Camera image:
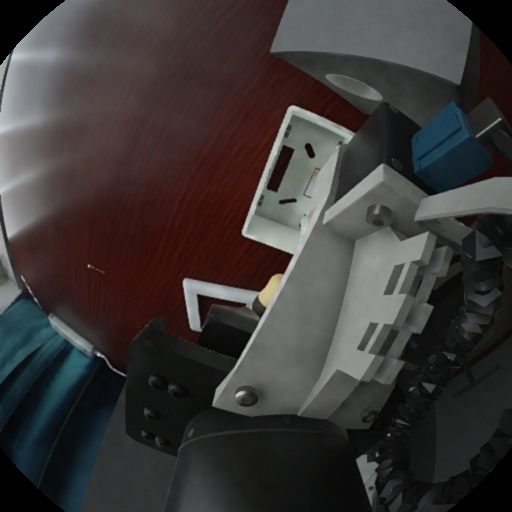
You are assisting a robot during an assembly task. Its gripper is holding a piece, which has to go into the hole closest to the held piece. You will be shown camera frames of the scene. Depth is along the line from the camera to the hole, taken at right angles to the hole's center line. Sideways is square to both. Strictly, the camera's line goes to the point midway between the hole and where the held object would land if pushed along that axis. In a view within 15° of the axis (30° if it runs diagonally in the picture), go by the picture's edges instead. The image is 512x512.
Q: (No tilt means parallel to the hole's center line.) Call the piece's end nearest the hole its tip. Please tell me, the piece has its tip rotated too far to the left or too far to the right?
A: Too far to the right.

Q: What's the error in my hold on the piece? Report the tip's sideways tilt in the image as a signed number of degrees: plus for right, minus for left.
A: 2.5°

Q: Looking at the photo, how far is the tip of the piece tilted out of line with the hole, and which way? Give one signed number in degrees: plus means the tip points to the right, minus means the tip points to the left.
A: 2.5°

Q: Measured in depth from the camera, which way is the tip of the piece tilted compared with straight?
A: Away from the camera

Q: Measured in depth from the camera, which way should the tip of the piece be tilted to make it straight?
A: Toward the camera

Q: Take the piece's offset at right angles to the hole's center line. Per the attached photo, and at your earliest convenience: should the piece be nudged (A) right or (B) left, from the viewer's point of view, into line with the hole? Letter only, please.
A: B

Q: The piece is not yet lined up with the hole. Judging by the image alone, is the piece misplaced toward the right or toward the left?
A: Toward the right
